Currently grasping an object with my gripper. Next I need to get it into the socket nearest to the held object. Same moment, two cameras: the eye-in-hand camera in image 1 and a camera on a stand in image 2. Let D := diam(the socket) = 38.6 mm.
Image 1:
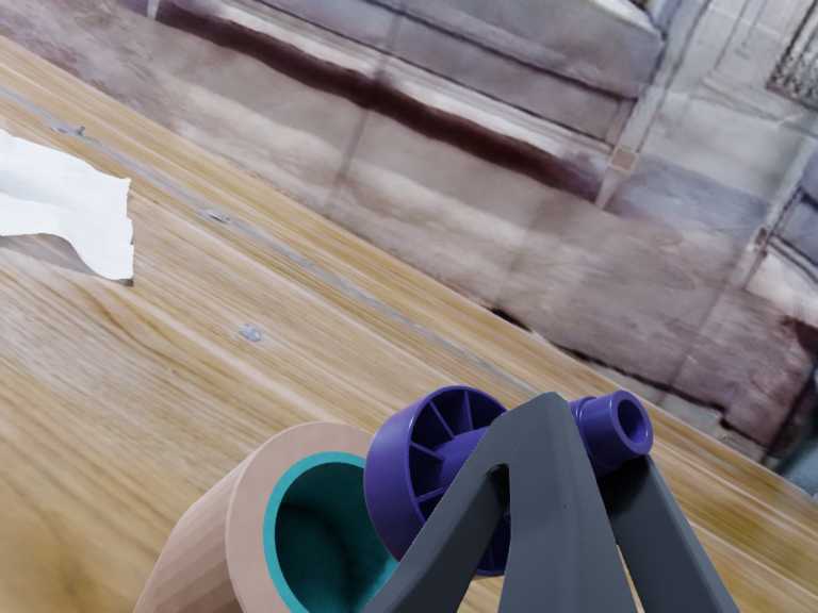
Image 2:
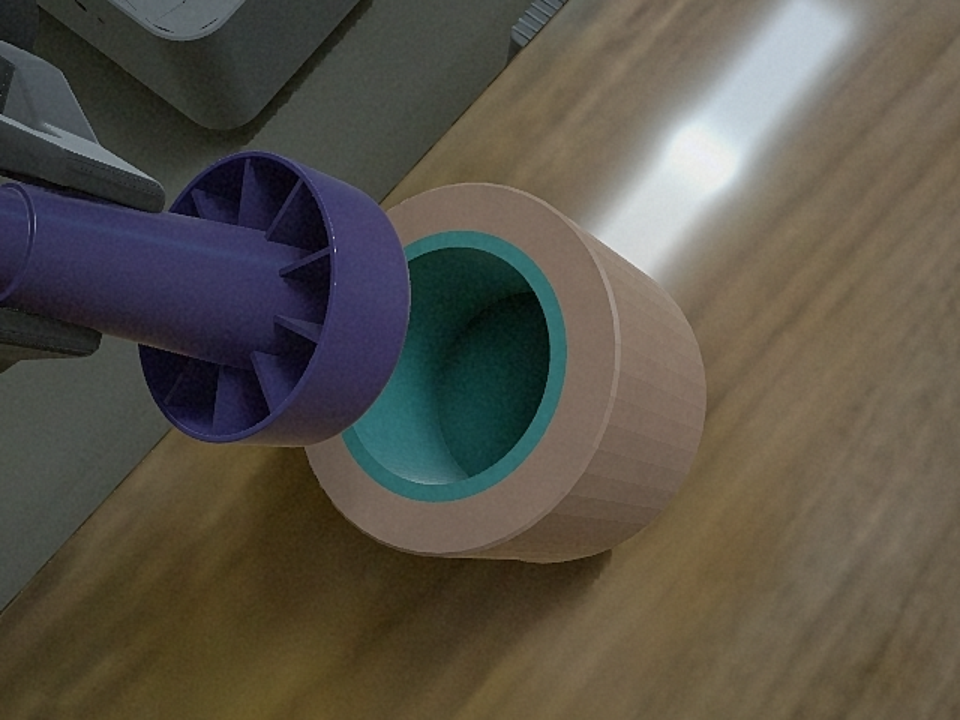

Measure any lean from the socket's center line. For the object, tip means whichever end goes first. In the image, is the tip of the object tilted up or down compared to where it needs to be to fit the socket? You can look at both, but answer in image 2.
up

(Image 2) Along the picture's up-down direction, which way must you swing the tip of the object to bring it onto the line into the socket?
Downward

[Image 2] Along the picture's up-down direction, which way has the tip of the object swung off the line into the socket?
Upward

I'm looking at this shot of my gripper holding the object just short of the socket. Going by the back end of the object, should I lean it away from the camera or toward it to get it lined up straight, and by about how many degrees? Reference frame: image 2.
Toward the camera, 5°

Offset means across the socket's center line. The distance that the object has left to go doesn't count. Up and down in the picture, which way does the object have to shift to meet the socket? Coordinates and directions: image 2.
Down
